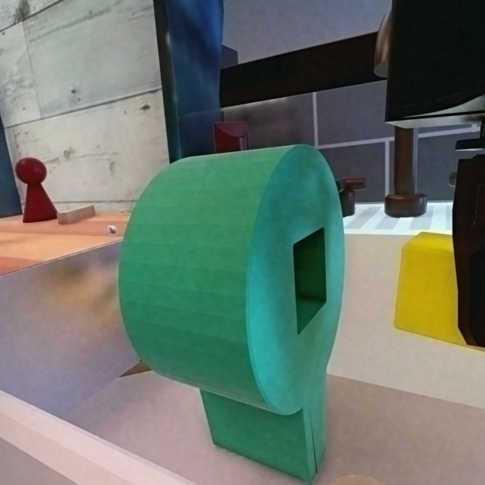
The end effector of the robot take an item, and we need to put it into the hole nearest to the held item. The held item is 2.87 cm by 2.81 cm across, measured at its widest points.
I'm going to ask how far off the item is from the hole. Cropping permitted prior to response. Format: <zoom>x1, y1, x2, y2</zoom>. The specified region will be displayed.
<zoom>215, 150, 485, 420</zoom>
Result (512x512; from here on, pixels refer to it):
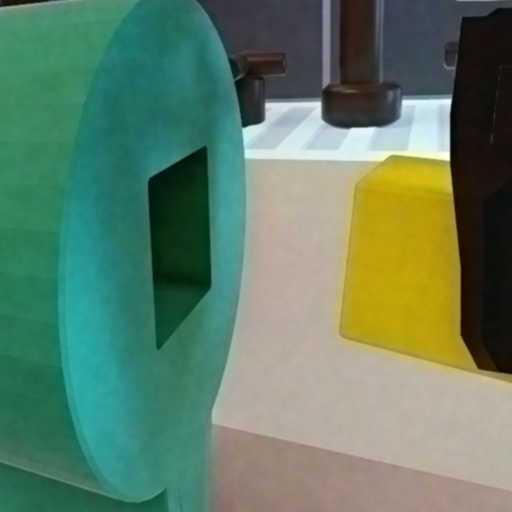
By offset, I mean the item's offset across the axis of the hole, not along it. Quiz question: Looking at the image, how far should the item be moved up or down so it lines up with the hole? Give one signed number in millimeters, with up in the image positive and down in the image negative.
-3.1 mm
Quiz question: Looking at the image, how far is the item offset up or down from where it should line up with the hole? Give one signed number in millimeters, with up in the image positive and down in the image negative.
+3.1 mm
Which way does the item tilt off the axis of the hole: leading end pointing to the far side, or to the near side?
Far side
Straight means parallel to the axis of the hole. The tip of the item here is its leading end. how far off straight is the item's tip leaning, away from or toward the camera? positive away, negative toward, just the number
+4.5°
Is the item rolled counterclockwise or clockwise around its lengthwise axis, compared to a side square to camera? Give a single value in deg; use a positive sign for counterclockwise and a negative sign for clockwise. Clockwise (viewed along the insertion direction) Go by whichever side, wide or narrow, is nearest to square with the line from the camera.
17.2
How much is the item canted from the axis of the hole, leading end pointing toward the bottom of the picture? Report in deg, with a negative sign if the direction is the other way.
-6.3
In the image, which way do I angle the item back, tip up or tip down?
Tip down
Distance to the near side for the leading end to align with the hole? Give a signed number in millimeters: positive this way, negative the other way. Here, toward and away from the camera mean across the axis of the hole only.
2.4
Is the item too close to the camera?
No.
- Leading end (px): (364, 239)
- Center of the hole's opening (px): (183, 240)
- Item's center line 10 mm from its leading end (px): (425, 251)
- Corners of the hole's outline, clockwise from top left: (147, 179), (207, 144), (211, 287), (156, 352)
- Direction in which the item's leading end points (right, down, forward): [-0.80, -0.14, 0.58]
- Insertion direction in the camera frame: [-0.86, -0.04, 0.51]
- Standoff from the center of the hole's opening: 33.5 mm
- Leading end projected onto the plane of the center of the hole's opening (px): (188, 225)
